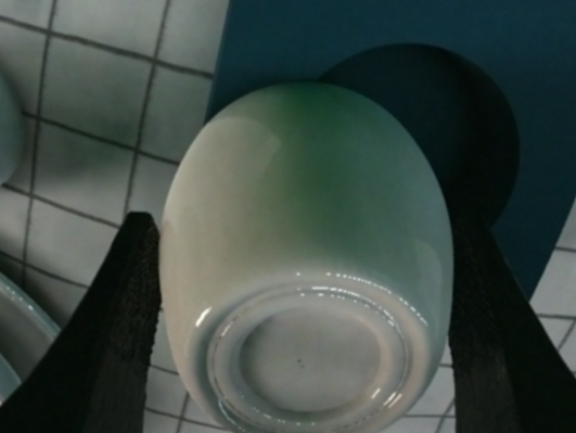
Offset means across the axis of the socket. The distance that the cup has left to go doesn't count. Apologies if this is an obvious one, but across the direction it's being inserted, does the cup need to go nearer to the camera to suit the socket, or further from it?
nearer

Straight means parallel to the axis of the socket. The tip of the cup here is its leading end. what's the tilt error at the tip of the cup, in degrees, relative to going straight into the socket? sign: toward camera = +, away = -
-4°

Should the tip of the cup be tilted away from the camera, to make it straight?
No

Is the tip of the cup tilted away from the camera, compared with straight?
Yes

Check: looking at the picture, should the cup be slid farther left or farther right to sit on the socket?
Farther right

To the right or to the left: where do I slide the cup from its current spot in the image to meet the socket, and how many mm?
To the right, 31.1 mm

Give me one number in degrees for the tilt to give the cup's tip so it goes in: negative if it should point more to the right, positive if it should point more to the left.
-2°
